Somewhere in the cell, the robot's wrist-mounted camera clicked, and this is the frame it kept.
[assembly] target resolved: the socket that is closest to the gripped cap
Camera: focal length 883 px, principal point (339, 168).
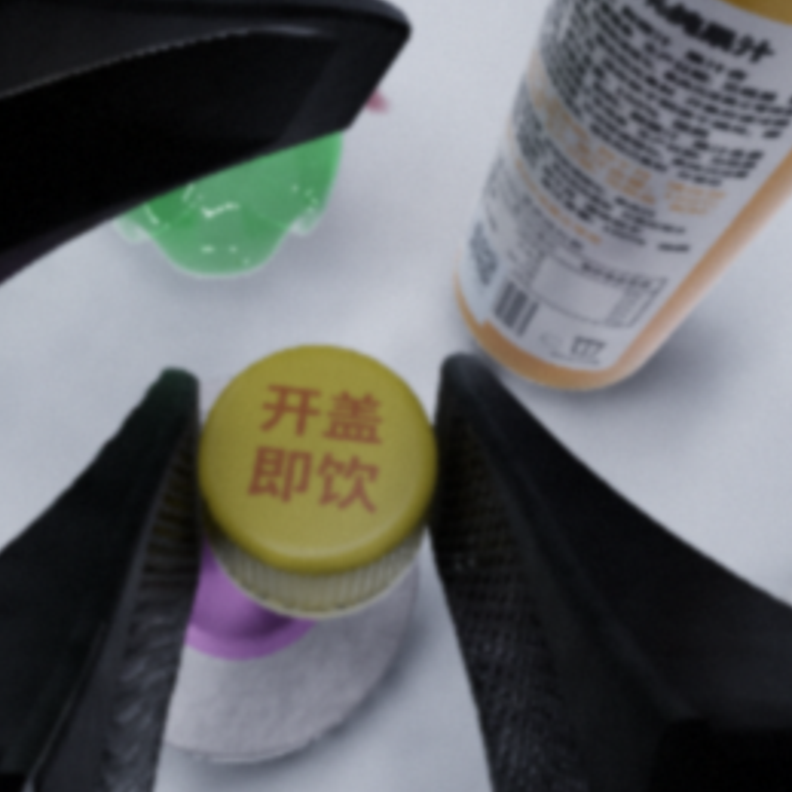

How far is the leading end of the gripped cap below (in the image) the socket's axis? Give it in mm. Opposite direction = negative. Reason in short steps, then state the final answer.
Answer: Leading end at (316, 498), socket at (243, 545)
Gap along the axis ≈ 58.1 mm
Pushed straight in, it lands at (300, 580)
Its miss has a component of 34.5 px down in the image
Scale that way ≈ 5.6 px/mm
Offset = 34.5 / 5.6 = 6.2 mm
So: 6.2
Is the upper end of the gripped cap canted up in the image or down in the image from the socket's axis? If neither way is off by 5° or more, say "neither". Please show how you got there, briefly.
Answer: Leading end at (316, 498)
10 mm back along its center line: (317, 468)
If it were straight, that would be at (320, 477)
The difference has a component of 9.8 px up in the image
At about 7.94 px/mm, that's 9.8 / 7.94 = 1.2 mm
Its upper end leans asin(1.2 / 10) = 7° that way, so its leading end points down in the image
So: Up
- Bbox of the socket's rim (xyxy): [157, 460, 327, 640]
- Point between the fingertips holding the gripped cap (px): (316, 420)
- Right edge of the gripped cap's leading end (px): (427, 499)
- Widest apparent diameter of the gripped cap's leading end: 225 px
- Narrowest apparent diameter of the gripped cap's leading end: 223 px
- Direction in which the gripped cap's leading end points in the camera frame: [-0.04, 0.67, 0.74]
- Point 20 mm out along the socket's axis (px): (241, 519)
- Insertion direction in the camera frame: [-0.07, 0.57, 0.82]
